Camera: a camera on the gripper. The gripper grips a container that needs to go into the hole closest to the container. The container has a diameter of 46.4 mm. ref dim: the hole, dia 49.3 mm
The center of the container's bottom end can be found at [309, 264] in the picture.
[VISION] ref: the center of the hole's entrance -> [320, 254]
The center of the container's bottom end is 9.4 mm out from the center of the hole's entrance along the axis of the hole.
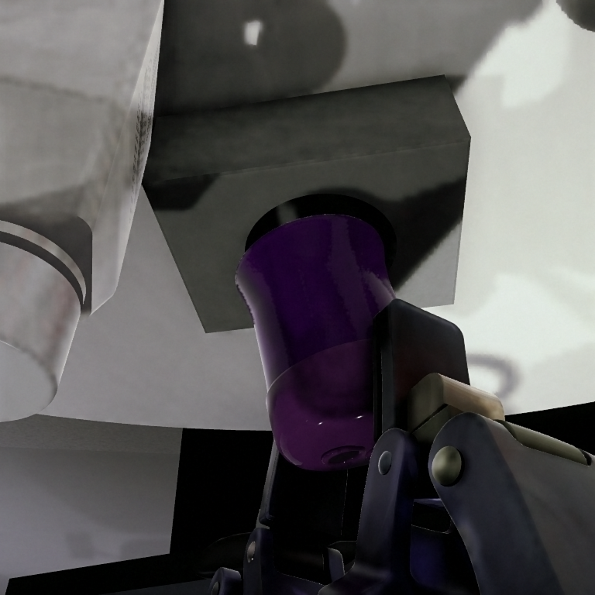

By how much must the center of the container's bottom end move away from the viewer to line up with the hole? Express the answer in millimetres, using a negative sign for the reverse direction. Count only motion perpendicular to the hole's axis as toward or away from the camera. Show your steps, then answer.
Leading end at [309, 264], hole at [320, 254]
Gap along the axis ≈ 9.4 mm
Pushed straight in, it lands at [307, 243]
Its miss has a component of 11.7 px toward the viewer
Scale that way ≈ 2.25 px/mm
Offset = 11.7 / 2.25 = 5.2 mm
Answer: +5.2
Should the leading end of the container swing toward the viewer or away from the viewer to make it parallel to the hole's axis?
away
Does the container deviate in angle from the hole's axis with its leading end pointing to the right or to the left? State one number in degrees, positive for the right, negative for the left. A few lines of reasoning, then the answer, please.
Leading end at [309, 264]
50 mm back along its center line: [356, 413]
If it were straight, that would be at [319, 406]
The difference has a component of 37.0 px to the right
At about 3.92 px/mm, that's 37.0 / 3.92 = 9.4 mm
Its rear end leans asin(9.4 / 50) = 11° that way, so its leading end points to the left
Answer: -11
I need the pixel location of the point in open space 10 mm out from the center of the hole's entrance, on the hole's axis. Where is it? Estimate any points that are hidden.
[322, 276]
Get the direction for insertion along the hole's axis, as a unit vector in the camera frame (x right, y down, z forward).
[-0.04, -0.75, 0.66]
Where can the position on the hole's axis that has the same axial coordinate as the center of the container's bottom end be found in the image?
[322, 275]
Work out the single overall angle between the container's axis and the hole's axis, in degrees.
14 degrees
